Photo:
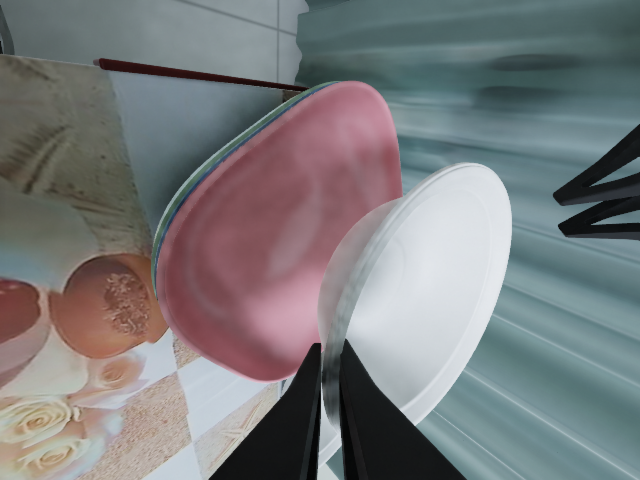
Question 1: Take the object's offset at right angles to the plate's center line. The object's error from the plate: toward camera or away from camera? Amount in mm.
Away from camera, 31.9 mm.
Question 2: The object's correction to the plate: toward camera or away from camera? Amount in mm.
Toward camera, 31.9 mm.
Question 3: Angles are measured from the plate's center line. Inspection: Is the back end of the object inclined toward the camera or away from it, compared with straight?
The back end is inclined 12° toward the camera.
